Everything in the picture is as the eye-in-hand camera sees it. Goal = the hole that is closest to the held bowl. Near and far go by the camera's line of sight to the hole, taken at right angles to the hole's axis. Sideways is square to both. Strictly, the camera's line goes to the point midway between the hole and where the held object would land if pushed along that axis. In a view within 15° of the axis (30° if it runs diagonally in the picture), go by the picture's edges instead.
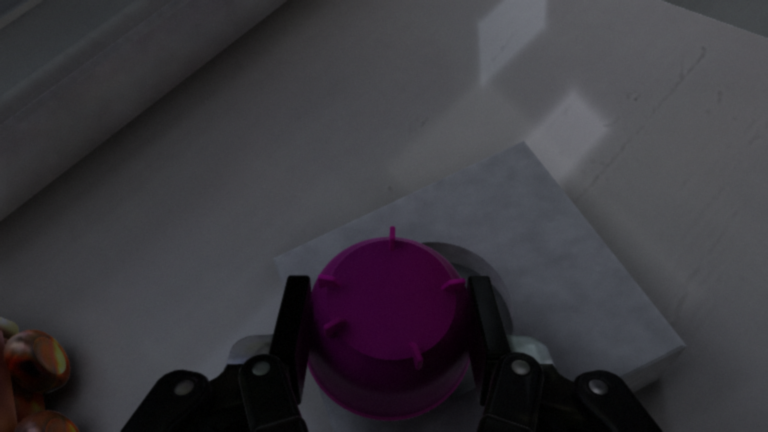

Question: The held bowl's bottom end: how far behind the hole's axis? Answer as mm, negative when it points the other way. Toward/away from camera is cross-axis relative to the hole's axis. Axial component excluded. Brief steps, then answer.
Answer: Bottom at (387,332), hole at (427,315)
Gap along the axis ≈ 13.6 mm
Pushed straight in, it lands at (394,345)
Its miss has a component of 14.3 px toward the viewer
Scale that way ≈ 2.52 px/mm
Offset = 14.3 / 2.52 = 5.7 mm
=> -5.7
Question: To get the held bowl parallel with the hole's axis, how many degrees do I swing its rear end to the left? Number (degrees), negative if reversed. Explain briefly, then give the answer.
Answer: Bottom at (387,332)
30 mm back along its center line: (391,298)
If it were straight, that would be at (370,299)
The difference has a component of 20.0 px to the right
At about 3.26 px/mm, that's 20.0 / 3.26 = 6.1 mm
Its rear end leans asin(6.1 / 30) = 12° that way, so its bottom points to the left
=> 12
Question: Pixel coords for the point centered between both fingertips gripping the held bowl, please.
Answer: (388,290)
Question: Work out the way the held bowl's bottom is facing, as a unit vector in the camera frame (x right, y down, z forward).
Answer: [-0.03, 0.54, 0.84]
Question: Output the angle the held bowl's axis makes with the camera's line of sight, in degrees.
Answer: 20
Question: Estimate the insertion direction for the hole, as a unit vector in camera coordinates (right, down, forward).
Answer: [0.19, 0.52, 0.83]
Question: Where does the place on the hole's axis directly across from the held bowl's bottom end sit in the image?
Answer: (423,301)
